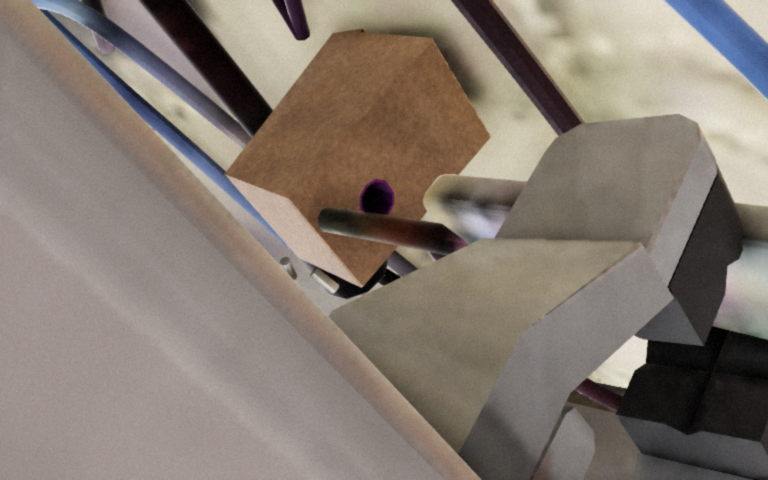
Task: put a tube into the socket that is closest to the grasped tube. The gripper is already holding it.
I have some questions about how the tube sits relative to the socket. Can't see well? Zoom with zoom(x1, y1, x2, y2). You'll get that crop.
zoom(190, 70, 460, 340)
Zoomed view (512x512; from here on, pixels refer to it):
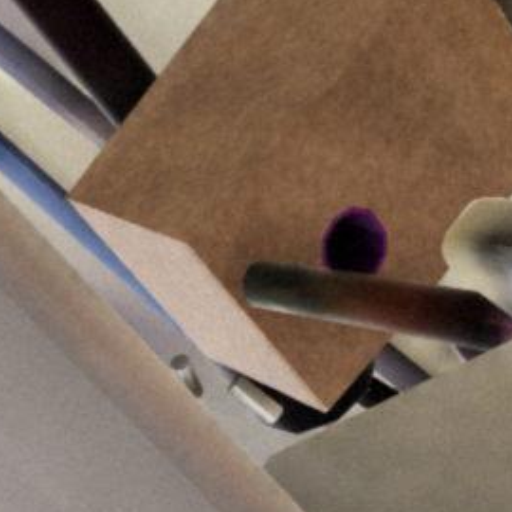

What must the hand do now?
Tilt the tube's tail end 6° toward the bottom of the picture, pivoting on its leading end. Shift the tube 7 mm toward the top of the picture and 13 mm further from the camera. Then push it straight in.
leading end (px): (261, 283)
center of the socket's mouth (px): (355, 247)
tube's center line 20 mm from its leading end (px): (377, 306)
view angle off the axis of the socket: 38°
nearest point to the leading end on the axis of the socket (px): (373, 253)
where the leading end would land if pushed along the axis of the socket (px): (244, 276)
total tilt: 6°
